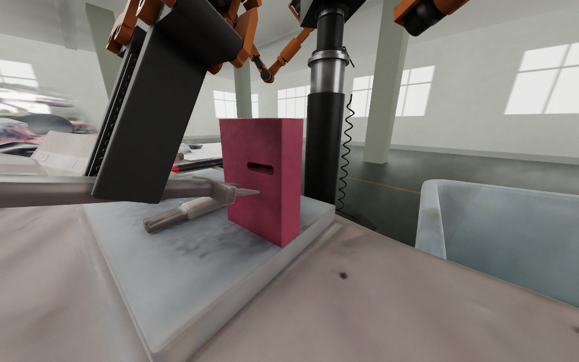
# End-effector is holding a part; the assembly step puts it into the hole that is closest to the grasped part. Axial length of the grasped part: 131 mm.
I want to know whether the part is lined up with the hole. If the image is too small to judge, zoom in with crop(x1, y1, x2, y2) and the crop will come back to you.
crop(190, 100, 350, 260)
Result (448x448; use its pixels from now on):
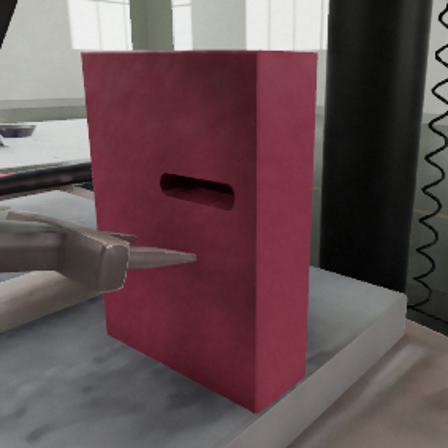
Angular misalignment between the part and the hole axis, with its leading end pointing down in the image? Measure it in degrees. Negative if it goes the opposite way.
+13.7
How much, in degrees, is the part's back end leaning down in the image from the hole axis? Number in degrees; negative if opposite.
-13.7
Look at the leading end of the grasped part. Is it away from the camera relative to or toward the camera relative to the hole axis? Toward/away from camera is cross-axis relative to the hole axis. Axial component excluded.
away
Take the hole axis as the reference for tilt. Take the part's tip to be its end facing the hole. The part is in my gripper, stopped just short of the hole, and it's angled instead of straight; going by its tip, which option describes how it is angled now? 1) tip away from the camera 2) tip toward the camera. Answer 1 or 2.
1
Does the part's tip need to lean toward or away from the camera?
It needs to lean toward the camera.
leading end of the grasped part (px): (164, 247)
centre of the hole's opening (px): (195, 190)
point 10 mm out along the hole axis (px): (167, 196)
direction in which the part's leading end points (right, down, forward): [0.58, 0.02, 0.81]
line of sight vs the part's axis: 48.3°
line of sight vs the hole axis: 48.6°
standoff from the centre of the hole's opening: 9.6 mm
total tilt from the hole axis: 14.9°
